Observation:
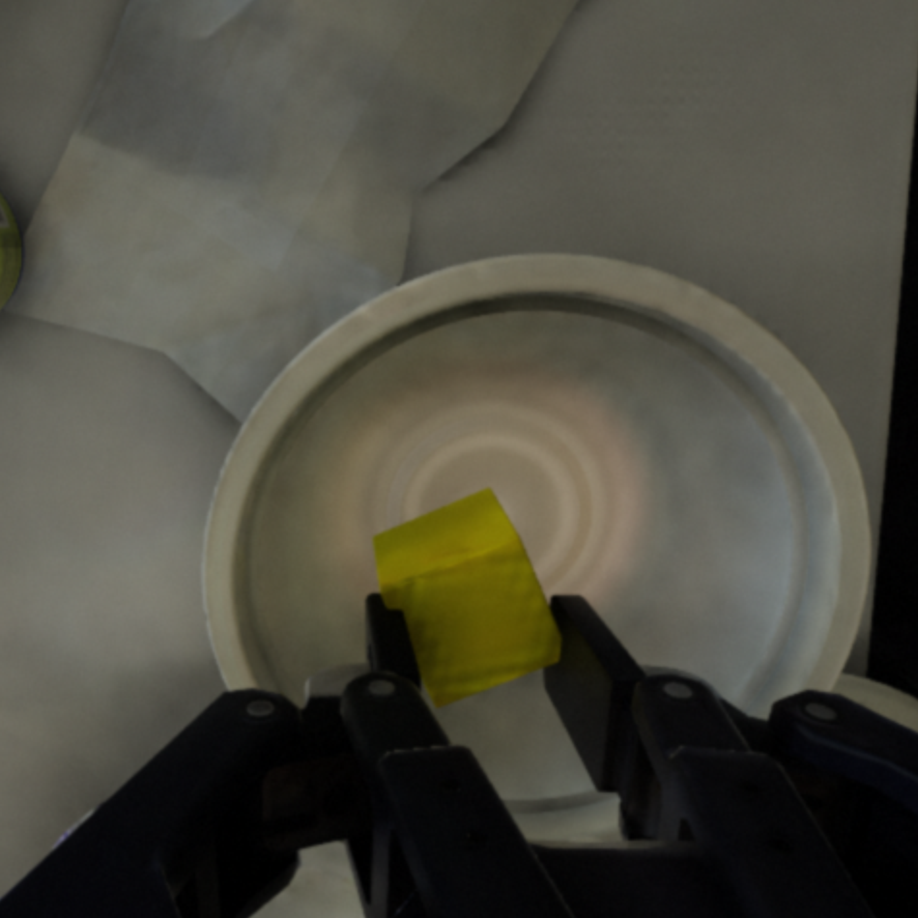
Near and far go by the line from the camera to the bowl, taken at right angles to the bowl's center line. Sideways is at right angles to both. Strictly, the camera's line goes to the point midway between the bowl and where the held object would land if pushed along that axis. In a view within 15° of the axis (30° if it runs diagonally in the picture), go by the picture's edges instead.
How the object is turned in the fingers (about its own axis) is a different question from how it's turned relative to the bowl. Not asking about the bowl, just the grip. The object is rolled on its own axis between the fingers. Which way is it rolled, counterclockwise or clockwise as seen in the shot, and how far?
Counterclockwise, 25°
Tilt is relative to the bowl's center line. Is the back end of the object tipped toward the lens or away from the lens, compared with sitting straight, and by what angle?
Away from the lens, 2°
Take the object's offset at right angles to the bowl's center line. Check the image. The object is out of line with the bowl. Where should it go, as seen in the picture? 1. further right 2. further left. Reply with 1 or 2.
1
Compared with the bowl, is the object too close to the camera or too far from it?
Too close
